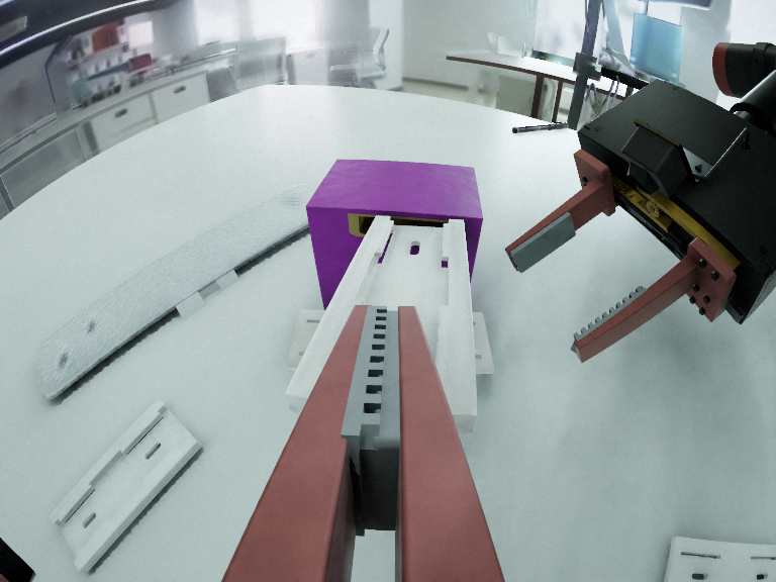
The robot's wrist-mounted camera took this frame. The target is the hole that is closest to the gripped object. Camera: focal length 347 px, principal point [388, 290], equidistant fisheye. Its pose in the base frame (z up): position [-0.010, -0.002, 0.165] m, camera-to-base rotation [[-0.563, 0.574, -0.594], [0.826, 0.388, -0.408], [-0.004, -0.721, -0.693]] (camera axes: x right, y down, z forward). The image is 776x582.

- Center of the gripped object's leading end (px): [419, 223]
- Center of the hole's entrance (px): [404, 228]
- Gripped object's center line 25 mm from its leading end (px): [414, 246]
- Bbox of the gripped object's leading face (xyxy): [375, 215, 463, 232]
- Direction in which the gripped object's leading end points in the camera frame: [0.16, -0.53, 0.83]
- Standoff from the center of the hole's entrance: 0.3 cm
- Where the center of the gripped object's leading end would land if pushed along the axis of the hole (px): [419, 220]
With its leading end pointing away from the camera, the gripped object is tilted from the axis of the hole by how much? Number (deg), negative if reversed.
11
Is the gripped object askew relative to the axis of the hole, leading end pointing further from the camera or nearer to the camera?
Further
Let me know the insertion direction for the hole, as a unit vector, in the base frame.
[-0.90, -0.45, 0.00]
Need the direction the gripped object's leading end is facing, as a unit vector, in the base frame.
[-0.89, -0.42, -0.19]
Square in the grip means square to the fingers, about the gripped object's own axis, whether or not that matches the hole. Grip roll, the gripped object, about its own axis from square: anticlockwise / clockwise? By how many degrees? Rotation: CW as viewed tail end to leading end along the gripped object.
2° anticlockwise
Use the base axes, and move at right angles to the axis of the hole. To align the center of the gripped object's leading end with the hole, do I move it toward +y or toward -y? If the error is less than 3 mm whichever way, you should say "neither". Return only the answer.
-y
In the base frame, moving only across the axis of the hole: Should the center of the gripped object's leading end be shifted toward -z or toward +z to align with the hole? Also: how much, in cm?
0.6 cm -z
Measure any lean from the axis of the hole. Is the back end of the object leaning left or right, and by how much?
Left, 2°
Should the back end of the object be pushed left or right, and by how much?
Right, 2°
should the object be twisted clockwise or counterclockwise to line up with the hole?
clockwise
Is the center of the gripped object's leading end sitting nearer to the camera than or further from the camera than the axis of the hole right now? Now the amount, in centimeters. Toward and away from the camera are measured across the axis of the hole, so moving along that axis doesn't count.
0.6 cm nearer
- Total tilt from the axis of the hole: 11°
